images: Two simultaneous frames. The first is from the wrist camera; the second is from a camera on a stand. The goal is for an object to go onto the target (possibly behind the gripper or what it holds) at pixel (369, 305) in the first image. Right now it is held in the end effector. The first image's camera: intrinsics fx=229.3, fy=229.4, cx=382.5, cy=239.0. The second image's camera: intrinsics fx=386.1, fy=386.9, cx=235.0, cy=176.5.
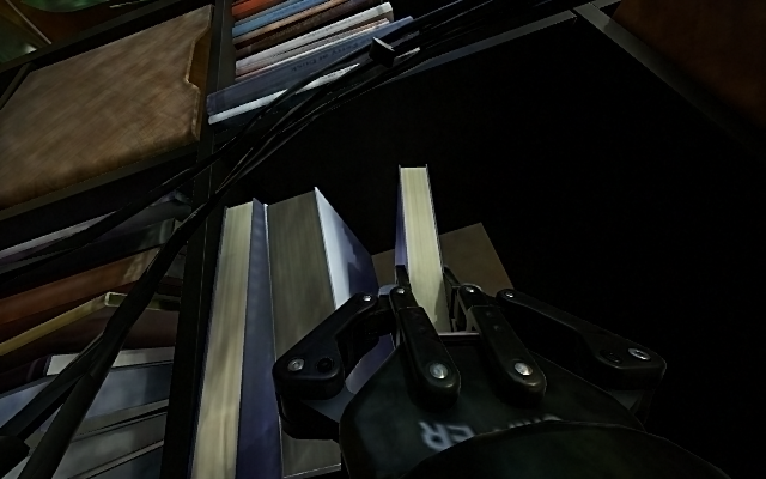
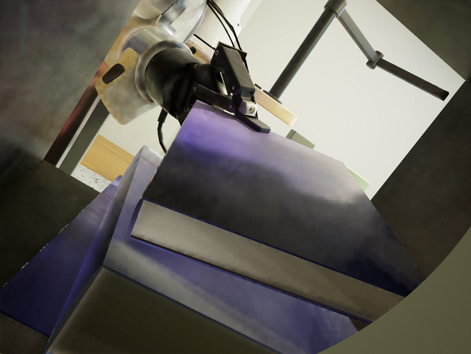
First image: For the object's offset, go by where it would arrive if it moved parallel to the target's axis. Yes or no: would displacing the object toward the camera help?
No

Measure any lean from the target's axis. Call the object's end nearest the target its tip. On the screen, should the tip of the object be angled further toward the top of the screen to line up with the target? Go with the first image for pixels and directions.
No

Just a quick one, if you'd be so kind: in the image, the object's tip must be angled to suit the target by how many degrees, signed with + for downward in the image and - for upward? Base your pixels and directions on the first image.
+14.2°

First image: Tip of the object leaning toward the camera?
Yes

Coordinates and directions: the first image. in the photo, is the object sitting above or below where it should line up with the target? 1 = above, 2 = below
1

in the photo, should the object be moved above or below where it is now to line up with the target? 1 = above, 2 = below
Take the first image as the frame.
2

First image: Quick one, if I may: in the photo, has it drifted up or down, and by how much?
Up, 1.6 mm
